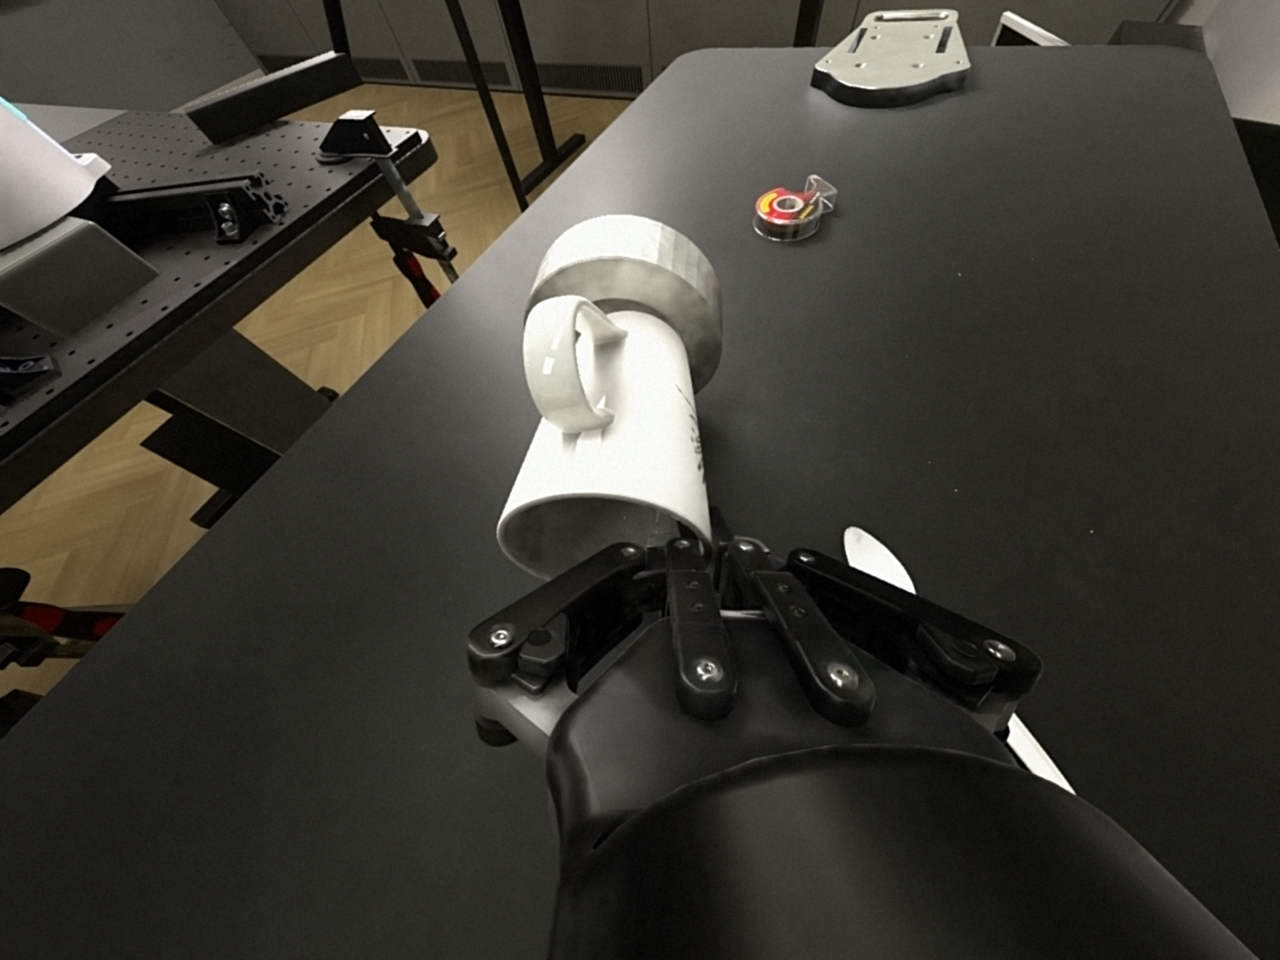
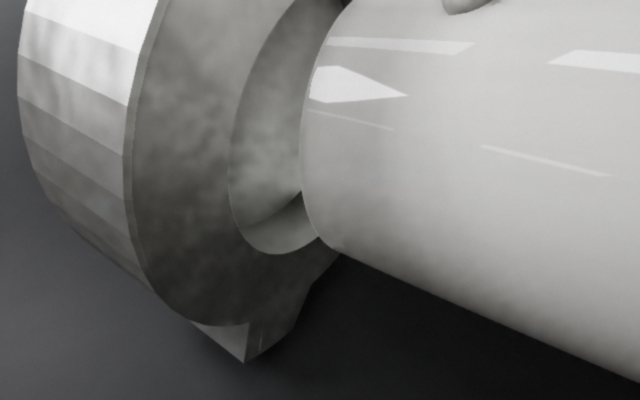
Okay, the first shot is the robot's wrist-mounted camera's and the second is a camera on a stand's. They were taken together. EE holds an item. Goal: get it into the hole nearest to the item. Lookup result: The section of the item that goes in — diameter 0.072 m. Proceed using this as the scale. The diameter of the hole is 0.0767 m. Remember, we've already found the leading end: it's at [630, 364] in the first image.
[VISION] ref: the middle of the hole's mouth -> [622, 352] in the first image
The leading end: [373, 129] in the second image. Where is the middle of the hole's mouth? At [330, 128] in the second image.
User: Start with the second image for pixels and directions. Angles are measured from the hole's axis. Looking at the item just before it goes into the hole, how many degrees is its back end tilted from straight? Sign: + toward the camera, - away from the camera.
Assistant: +4°
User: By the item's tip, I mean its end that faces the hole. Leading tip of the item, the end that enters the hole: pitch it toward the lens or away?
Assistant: Toward the lens
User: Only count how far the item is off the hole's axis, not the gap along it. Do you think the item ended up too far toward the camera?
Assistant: No
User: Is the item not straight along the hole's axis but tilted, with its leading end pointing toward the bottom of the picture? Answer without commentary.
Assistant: yes
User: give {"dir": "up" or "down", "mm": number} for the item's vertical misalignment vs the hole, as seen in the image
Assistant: {"dir": "up", "mm": 4}
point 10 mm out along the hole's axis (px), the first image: [620, 364]
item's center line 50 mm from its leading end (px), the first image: [623, 421]
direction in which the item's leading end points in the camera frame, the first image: [0.07, -0.79, 0.61]
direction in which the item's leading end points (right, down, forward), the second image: [-0.82, -0.22, 0.53]
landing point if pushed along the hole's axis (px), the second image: [343, 118]
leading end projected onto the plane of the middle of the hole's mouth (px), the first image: [632, 352]
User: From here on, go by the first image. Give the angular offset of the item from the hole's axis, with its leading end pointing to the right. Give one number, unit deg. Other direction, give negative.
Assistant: 0
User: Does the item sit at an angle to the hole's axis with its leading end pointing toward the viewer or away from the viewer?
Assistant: away
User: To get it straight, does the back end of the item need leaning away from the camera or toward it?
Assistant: Away from the camera
